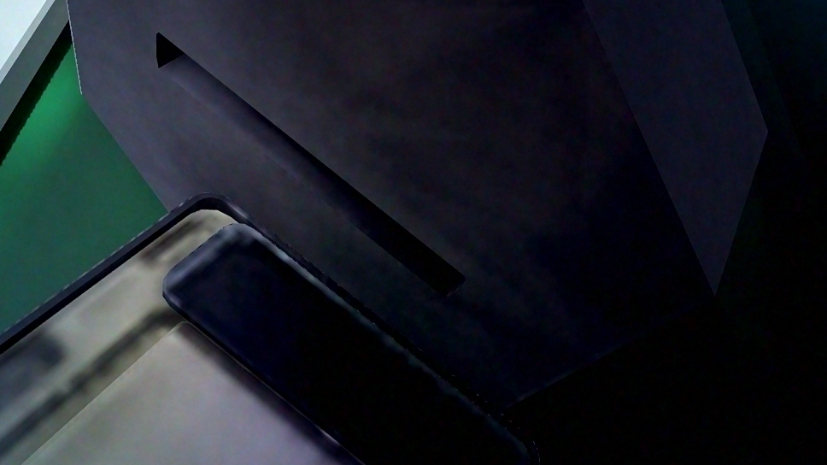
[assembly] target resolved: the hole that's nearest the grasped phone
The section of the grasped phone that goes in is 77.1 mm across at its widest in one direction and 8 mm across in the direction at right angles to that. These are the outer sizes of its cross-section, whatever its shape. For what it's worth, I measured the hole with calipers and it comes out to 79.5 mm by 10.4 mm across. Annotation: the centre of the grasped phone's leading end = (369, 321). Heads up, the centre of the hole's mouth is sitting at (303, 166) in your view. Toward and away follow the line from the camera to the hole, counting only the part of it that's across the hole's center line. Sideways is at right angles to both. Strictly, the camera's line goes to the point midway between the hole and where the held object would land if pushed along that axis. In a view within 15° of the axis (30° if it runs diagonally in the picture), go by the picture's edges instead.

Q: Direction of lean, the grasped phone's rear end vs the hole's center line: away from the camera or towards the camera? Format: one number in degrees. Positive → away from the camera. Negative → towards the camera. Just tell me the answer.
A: -7
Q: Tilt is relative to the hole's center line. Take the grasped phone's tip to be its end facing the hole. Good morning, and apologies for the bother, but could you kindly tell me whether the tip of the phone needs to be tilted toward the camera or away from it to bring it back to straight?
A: Toward
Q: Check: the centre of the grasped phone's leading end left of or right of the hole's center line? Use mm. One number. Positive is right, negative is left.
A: 30
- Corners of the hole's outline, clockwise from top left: (156, 30), (467, 278), (447, 300), (156, 66)
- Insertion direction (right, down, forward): [0.53, -0.60, 0.60]
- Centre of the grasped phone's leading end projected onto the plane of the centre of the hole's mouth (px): (418, 260)
